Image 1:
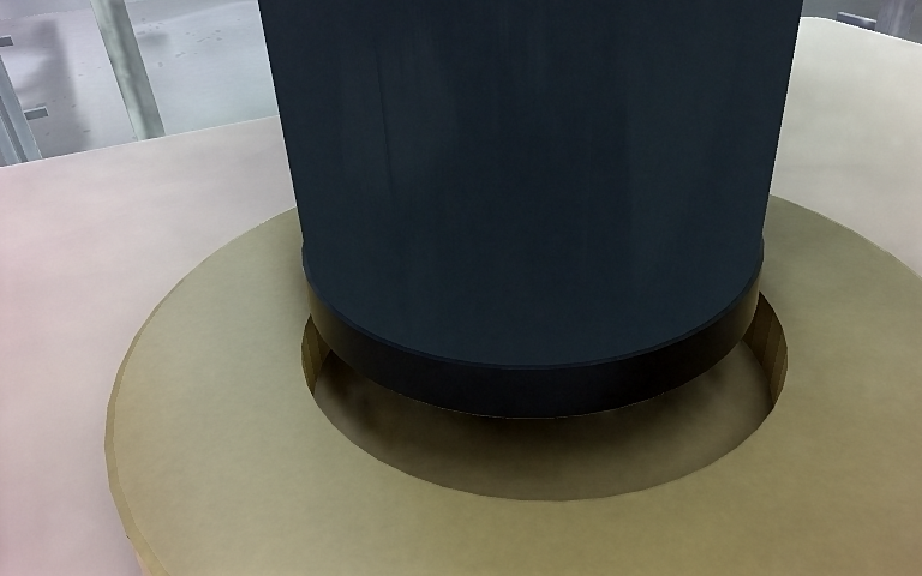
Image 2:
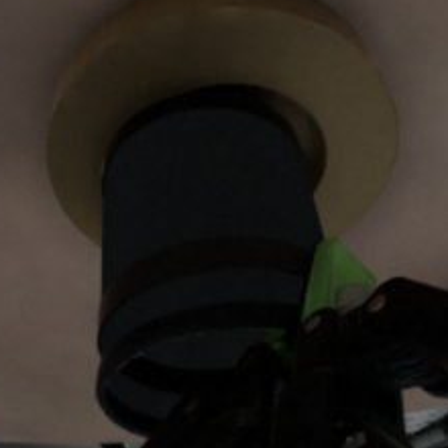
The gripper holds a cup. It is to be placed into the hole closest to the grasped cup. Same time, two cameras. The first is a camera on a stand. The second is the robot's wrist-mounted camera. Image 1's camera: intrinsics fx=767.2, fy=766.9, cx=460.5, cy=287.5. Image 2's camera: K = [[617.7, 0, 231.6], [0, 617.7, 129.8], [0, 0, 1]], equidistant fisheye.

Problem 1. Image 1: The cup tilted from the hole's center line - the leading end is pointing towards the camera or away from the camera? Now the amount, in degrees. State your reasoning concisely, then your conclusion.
If it were straight, the cup would be seen about 58° from end-on
It's seen about 57° from end-on
Its back end leans 58 - 57 = 1° towards the camera, so its leading end points away from the camera
=> Away, 1°

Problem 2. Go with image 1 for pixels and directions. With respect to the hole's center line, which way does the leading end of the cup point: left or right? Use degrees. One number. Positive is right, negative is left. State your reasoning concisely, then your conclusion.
Leading end at (527, 269)
30 mm back along its center line: (525, 117)
If it were straight, that would be at (526, 115)
The difference has a component of 1.2 px left
At about 6.1 px/mm, that's 1.2 / 6.1 = 0.2 mm
Its back end leans asin(0.2 / 30) = 0° that way
=> 0

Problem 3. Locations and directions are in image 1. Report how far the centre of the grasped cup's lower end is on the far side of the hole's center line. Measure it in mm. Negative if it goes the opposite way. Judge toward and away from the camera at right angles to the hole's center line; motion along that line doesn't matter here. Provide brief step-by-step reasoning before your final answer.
Image 1: leading end at (527, 269), hole at (537, 318)
Image 2: leading end at (203, 172), hole at (226, 169)
Let g be the gap along the axis, d the offset away from image 1's camera, and s the offset to the right in image 1
s ≈ -1.8 mm
In image 1 it looks 9.1 mm out along the axis: 0.81 g + 0.58 d = 9.1
In image 2 it looks -0.1 mm out along the axis: 0.67 g - 0.41 d - 0.62 s = -0.1
Solving: g = 4.2 mm, d = 9.8 mm
=> 9.8
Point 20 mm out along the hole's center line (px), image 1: (537, 219)
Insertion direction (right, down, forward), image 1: [0.05, 0.84, 0.55]
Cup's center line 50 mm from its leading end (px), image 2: (215, 271)
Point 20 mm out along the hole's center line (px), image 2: (231, 203)
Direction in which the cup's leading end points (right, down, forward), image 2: [-0.12, -0.63, 0.77]
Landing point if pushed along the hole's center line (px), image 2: (202, 165)
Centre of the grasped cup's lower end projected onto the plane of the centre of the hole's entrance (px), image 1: (527, 288)

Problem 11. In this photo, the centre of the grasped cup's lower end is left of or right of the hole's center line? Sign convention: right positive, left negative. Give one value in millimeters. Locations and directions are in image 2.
-9.3

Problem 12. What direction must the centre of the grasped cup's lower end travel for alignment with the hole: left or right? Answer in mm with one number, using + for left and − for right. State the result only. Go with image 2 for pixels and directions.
-9.3
